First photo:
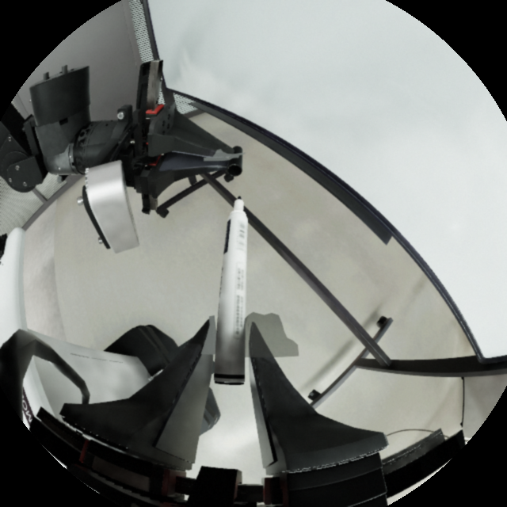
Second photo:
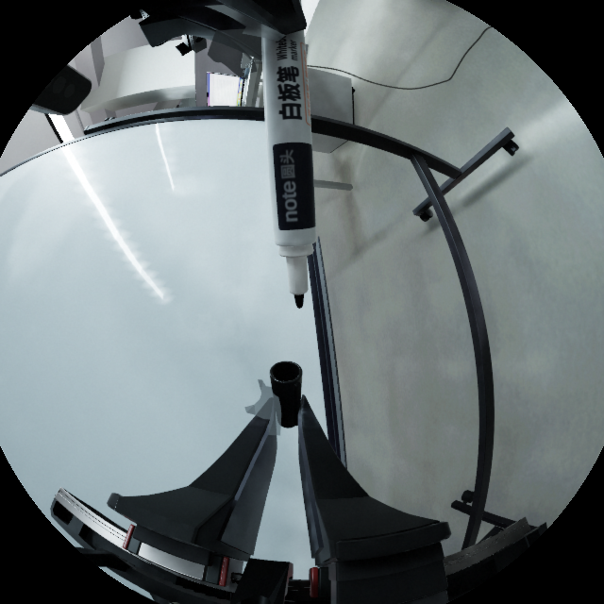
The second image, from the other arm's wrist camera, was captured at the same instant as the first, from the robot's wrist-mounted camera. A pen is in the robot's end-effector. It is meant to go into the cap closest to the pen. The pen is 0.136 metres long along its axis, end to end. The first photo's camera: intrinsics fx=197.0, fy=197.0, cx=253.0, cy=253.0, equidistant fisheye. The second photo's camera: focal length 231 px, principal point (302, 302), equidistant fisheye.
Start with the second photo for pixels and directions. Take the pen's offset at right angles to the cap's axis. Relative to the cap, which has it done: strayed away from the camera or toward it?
away
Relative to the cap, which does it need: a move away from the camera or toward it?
toward
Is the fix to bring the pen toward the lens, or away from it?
Toward the lens, 7.5 mm.
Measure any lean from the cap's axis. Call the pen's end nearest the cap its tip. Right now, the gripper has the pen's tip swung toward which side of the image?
Right
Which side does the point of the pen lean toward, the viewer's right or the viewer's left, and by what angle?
The viewer's right, 4.1°
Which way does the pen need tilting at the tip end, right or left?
Left
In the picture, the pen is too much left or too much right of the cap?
Too much right
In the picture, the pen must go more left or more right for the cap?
More left
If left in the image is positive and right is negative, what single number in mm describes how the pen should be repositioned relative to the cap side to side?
+5.9 mm
